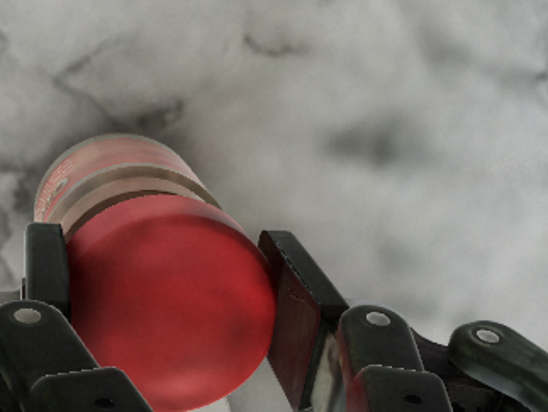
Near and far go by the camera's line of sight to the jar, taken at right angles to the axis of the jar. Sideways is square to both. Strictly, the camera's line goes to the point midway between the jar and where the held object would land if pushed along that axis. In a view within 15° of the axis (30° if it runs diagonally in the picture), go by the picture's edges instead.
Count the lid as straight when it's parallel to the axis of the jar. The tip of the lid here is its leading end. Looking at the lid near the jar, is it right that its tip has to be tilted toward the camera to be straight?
No

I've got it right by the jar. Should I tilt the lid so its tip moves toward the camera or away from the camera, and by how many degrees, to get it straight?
Tip away from the camera, 4°

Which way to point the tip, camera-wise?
Away from the camera.

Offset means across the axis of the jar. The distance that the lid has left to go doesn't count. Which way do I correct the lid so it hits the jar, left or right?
left

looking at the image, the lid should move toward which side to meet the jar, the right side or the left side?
the left side

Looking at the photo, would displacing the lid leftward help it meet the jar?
Yes
